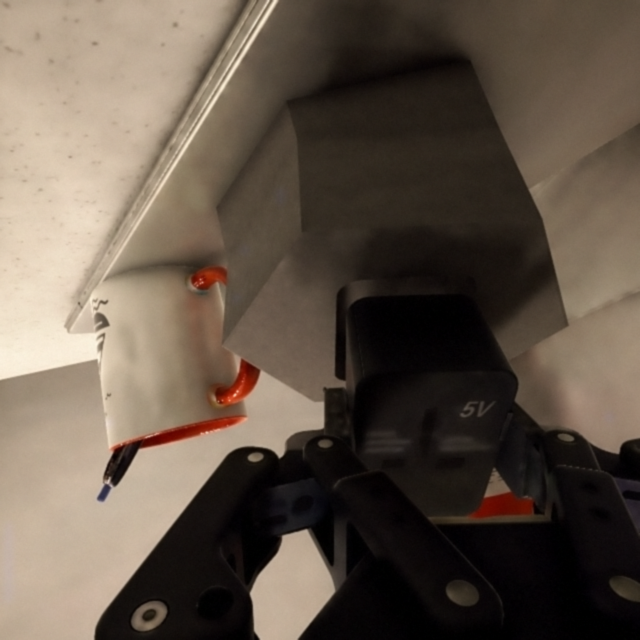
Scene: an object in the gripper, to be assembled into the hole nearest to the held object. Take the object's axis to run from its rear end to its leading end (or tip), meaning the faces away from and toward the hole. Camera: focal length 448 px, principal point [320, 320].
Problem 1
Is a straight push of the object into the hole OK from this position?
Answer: Not yet. Swing the object's rear end 2 deg left and 21 deg to the far side, pivoting on its leading end. Then guide it straight in.

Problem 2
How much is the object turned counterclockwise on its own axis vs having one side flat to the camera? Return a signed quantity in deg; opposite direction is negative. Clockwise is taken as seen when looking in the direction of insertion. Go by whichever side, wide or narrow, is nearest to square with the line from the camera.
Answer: -15
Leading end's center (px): [404, 374]
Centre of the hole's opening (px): [396, 337]
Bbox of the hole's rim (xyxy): [334, 273, 484, 382]
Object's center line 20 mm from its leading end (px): [413, 411]
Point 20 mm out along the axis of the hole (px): [404, 379]
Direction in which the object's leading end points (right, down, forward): [-0.01, -0.58, 0.81]
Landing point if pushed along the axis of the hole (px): [398, 336]
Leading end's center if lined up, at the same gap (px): [403, 374]
